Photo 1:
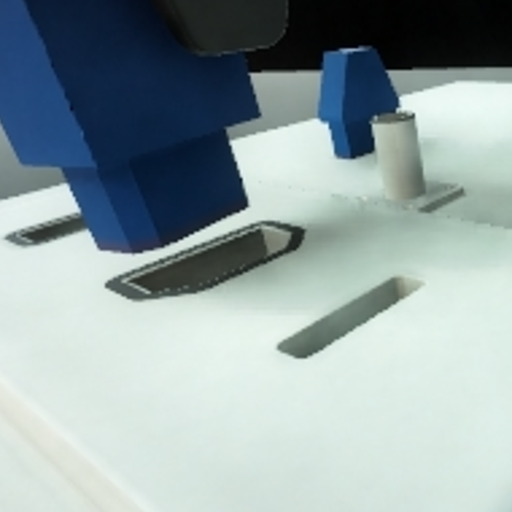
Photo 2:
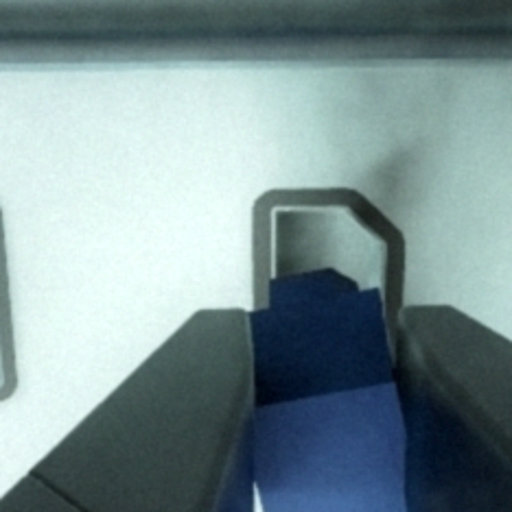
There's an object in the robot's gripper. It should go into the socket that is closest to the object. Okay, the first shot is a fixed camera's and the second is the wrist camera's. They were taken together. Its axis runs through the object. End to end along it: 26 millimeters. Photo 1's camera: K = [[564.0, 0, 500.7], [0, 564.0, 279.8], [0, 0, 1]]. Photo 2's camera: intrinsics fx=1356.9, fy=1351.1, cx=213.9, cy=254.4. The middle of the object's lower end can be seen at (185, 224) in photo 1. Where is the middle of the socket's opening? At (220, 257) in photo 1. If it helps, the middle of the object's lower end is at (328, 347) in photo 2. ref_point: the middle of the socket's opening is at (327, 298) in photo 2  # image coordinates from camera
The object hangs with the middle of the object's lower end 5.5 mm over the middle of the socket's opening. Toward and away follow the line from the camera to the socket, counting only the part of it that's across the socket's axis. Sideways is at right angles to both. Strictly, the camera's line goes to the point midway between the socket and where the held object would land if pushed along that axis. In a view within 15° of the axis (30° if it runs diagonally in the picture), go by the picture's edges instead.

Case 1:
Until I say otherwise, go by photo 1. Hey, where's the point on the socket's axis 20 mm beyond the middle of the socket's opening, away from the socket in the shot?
(165, 94)
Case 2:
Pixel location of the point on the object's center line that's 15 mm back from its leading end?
(136, 94)
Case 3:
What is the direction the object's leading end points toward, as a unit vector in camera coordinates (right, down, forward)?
[0.10, 0.88, 0.46]
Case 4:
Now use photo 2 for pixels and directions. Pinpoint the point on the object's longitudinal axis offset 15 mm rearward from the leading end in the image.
(335, 432)
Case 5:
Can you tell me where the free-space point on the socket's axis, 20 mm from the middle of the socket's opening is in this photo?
(339, 400)
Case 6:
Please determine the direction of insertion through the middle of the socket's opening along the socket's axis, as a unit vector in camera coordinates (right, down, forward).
[0.03, -0.41, 0.91]
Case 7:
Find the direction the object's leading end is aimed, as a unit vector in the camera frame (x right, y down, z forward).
[0.04, -0.42, 0.91]
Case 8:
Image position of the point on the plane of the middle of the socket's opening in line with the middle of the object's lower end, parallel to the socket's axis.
(325, 321)
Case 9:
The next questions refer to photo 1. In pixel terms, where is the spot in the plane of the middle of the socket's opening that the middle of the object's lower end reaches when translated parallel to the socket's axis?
(200, 265)
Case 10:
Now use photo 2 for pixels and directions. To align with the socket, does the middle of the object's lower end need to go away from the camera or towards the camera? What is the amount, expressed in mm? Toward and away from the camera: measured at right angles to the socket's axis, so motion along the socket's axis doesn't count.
2.6 mm towards
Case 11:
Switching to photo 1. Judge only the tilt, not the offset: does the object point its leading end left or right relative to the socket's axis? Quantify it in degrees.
1° right
